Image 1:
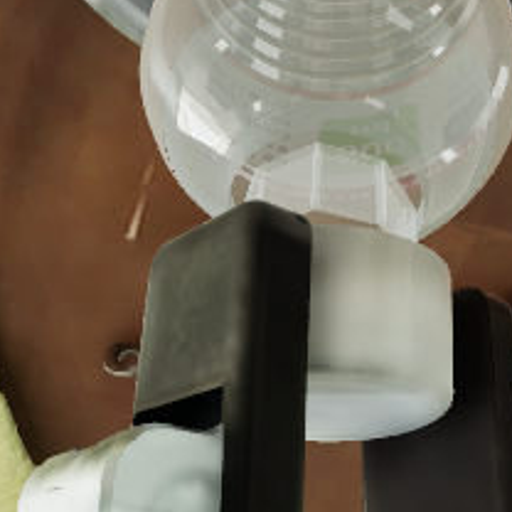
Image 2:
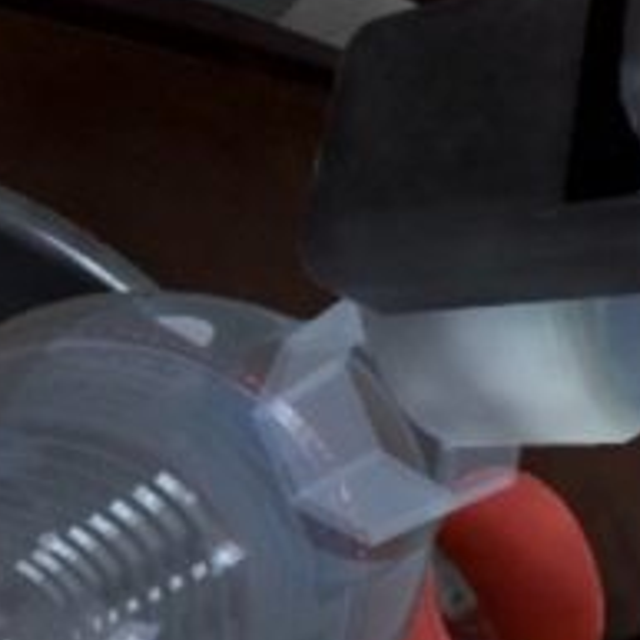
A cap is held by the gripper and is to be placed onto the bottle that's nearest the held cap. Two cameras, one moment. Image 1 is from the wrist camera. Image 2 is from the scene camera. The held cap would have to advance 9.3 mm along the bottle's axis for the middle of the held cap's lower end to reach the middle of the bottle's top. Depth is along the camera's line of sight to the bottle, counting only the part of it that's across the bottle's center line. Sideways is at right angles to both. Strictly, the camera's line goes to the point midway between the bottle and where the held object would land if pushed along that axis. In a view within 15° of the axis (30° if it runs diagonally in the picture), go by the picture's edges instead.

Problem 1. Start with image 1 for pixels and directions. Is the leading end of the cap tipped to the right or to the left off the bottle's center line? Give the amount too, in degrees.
Left, 1°
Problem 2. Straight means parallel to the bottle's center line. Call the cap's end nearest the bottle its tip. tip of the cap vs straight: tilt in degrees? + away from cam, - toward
-23°
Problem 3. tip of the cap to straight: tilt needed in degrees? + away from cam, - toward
+23°
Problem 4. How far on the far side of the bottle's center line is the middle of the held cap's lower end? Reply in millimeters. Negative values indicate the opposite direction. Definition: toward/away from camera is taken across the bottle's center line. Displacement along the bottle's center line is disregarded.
-8
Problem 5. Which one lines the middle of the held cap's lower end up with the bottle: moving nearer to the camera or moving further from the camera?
Further
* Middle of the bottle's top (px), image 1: [323, 273]
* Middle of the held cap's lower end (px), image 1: [324, 279]
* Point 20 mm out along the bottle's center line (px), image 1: [320, 385]
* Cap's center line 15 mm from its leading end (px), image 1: [322, 396]
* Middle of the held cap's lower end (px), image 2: [463, 282]
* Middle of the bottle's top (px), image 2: [440, 390]
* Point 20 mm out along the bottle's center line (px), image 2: [592, 304]
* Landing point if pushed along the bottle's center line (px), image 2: [398, 325]
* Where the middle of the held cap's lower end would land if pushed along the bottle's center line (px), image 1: [326, 230]
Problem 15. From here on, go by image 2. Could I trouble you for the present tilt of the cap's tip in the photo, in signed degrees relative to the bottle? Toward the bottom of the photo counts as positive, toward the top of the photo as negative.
-23°
